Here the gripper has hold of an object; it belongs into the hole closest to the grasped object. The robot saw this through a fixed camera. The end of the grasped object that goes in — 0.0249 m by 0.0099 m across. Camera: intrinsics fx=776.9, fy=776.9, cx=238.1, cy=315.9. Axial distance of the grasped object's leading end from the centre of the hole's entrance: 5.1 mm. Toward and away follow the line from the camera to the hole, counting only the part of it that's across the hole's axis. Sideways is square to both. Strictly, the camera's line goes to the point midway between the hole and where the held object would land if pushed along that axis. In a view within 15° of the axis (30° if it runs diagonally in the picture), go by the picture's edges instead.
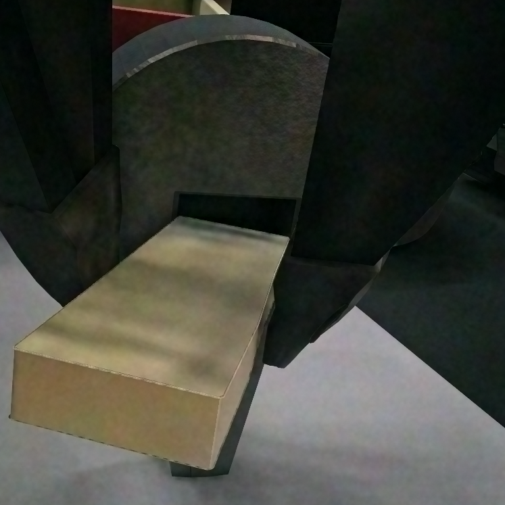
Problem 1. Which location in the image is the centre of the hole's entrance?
[235, 220]
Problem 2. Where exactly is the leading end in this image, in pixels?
[230, 248]
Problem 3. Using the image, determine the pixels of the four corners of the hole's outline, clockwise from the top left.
[178, 193], [296, 199], [288, 245], [174, 241]
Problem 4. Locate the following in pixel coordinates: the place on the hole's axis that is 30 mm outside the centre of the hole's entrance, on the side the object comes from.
[267, 283]
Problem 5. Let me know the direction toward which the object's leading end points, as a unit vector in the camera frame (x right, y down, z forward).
[0.18, -0.33, 0.93]
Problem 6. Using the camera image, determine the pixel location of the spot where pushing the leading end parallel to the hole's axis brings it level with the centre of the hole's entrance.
[226, 238]
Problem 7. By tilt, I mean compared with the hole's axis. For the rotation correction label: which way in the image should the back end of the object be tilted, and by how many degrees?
Right, 15°
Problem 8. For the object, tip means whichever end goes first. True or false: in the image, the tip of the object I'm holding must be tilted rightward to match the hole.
False
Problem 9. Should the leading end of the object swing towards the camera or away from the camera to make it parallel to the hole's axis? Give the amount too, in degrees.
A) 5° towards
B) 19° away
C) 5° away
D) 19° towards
D
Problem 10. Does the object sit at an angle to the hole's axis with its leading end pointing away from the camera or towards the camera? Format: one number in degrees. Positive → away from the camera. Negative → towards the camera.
19
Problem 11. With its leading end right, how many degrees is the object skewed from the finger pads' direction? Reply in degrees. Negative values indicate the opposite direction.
-1
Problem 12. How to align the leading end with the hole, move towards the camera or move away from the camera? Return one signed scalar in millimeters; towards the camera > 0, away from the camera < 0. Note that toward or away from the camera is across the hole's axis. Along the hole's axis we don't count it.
2.9
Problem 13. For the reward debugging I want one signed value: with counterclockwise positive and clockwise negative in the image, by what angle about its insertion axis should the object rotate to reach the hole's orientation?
2°
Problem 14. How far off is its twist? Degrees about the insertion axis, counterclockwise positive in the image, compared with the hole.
-2
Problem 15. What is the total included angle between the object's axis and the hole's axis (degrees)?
24°
